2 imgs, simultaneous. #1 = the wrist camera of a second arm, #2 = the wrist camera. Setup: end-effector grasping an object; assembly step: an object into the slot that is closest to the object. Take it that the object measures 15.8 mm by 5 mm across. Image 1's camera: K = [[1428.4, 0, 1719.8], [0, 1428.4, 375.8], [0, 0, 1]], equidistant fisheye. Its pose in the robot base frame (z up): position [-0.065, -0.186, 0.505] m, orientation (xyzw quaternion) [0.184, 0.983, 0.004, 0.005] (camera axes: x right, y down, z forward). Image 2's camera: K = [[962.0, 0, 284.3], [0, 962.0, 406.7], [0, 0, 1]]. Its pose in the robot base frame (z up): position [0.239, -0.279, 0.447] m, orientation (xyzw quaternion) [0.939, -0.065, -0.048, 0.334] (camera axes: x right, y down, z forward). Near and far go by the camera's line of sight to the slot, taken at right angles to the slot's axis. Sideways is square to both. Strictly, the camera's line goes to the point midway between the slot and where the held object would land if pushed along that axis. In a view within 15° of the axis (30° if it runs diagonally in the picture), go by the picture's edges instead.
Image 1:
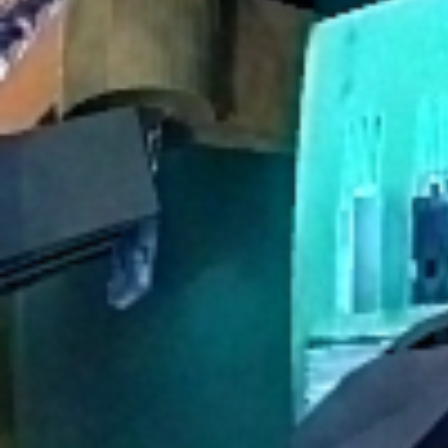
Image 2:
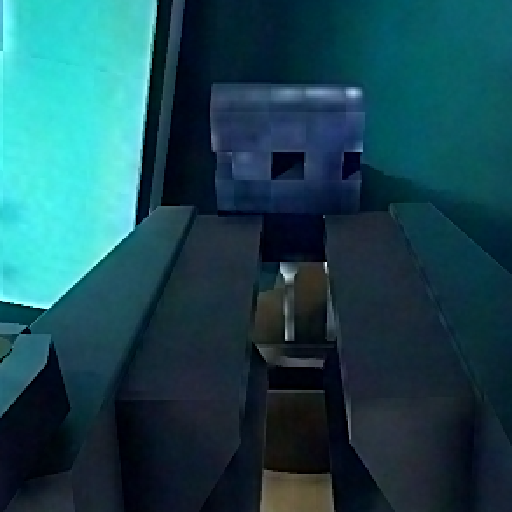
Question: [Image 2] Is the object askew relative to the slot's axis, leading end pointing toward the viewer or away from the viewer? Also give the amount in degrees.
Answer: 12 degrees away
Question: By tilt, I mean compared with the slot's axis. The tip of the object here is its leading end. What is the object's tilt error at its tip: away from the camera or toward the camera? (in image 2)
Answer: The tip is off by 12° away from the camera.
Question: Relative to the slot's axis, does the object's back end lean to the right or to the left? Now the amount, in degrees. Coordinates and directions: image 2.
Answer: 1 degree right
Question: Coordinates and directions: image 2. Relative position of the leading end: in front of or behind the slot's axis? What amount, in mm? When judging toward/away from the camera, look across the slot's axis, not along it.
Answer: 3 mm behind
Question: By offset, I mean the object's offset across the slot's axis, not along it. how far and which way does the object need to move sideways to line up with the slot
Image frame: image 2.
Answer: 3 mm right
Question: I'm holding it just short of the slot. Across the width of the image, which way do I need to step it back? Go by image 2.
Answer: To the right.
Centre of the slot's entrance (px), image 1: (136, 123)
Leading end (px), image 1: (152, 131)
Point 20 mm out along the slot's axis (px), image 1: (138, 213)
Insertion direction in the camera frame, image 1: [-0.25, -0.97, -0.01]
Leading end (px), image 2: (289, 338)
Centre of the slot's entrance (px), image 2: (312, 368)
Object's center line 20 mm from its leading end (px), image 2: (288, 222)
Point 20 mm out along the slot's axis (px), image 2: (309, 233)
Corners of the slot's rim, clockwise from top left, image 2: (240, 347), (387, 348), (389, 390), (233, 388)
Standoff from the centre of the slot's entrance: 3 mm
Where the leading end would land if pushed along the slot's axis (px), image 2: (290, 355)
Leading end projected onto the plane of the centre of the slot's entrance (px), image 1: (152, 119)
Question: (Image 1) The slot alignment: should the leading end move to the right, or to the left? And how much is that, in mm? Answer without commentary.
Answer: 4 mm left
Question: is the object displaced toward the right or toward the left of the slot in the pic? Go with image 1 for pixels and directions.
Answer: toward the right
